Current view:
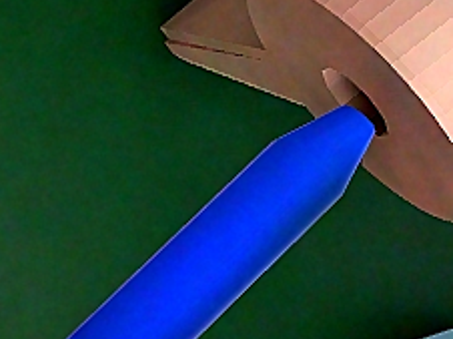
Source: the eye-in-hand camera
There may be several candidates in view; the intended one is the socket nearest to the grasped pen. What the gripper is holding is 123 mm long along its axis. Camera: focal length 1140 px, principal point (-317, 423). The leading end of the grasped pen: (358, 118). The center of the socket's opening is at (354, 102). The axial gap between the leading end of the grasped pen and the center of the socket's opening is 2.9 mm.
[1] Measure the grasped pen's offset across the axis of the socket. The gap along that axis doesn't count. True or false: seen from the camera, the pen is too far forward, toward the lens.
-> True

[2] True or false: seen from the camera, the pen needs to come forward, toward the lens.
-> False

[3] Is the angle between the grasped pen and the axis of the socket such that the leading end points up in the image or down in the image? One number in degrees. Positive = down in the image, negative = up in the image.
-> -7

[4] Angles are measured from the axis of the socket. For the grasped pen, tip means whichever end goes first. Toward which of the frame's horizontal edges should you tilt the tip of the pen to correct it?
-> Toward the bottom edge

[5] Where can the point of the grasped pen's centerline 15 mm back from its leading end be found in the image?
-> (206, 265)

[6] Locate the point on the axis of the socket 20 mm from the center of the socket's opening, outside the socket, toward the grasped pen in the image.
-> (150, 259)

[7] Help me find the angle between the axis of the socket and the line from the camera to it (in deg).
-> 76

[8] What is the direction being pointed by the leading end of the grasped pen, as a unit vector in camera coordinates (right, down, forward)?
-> [0.64, -0.71, -0.28]

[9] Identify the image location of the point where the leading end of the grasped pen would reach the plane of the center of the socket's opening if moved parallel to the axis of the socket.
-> (392, 91)
